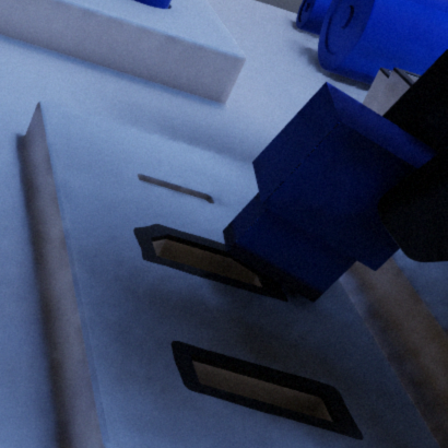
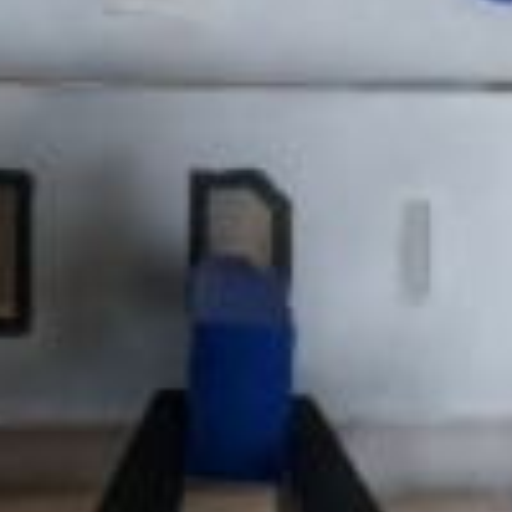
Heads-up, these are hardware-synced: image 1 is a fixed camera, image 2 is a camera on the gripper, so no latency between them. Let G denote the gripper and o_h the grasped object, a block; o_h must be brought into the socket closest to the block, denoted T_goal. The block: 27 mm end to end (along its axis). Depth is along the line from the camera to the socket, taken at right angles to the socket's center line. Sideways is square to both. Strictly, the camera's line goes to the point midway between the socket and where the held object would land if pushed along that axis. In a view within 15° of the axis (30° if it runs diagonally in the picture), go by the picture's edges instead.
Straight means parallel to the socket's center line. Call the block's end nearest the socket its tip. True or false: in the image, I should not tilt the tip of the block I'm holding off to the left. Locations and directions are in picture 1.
True

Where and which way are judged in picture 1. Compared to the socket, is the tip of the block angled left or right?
Left.

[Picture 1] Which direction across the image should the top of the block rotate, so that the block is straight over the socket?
Left

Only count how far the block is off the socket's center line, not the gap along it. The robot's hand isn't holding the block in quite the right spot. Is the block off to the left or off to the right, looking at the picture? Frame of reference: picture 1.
It's off to the right.

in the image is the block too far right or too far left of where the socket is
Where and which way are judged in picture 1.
too far right

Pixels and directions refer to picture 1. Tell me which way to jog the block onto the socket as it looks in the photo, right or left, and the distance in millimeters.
Left, 8.5 millimeters

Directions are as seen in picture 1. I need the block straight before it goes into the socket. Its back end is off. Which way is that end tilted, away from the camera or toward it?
Toward the camera.

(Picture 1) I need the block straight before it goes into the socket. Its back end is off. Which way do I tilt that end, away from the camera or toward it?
Away from the camera.
